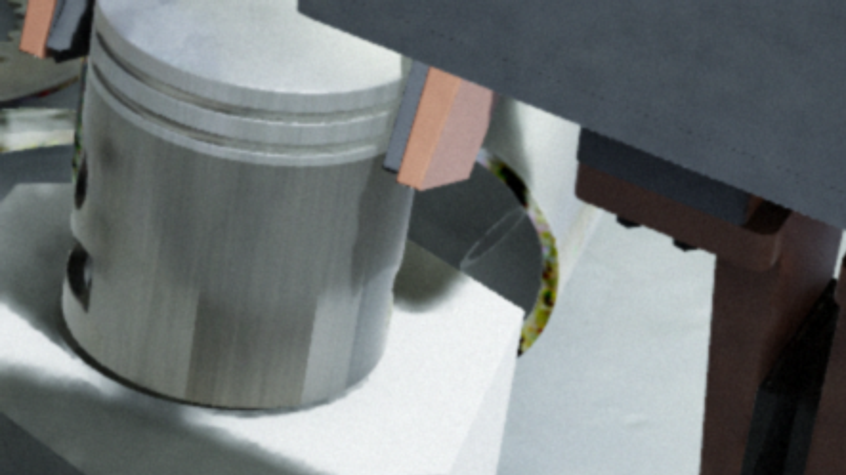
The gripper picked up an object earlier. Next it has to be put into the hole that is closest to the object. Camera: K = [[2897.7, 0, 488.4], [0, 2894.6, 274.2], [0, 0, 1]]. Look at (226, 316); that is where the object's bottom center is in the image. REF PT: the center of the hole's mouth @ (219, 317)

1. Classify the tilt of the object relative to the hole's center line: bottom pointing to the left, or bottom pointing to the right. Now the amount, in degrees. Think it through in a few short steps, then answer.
Bottom at (226, 316)
50 mm back along its center line: (262, 64)
If it were straight, that would be at (255, 62)
The difference has a component of 7.1 px to the right
At about 6.05 px/mm, that's 7.1 / 6.05 = 1.2 mm
Its tail end leans asin(1.2 / 50) = 1° that way, so its bottom points to the left
Answer: 1° left
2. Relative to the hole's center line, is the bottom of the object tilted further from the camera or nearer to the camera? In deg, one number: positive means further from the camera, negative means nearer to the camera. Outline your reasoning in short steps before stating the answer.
If it were straight, the object would be seen about 58° from end-on
It's seen about 58° from end-on
Its tail end leans 58 - 58 = 0°
Answer: 0
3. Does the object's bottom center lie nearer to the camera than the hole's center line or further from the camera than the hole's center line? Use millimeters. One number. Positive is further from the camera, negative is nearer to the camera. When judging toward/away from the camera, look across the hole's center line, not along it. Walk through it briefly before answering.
Bottom at (226, 316), hole at (219, 317)
Gap along the axis ≈ 2.3 mm
Pushed straight in, it lands at (224, 327)
Its miss has a component of 9.5 px nearer to the camera
Scale that way ≈ 3.01 px/mm
Offset = 9.5 / 3.01 = 3.2 mm
Answer: -3.2
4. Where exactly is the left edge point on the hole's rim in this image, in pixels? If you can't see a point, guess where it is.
(54, 299)
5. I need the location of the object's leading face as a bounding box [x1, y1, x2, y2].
[63, 232, 387, 409]
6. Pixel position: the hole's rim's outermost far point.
(229, 235)
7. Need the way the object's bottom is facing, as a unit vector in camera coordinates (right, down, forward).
[-0.17, 0.85, 0.50]
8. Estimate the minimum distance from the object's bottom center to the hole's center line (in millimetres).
3.4
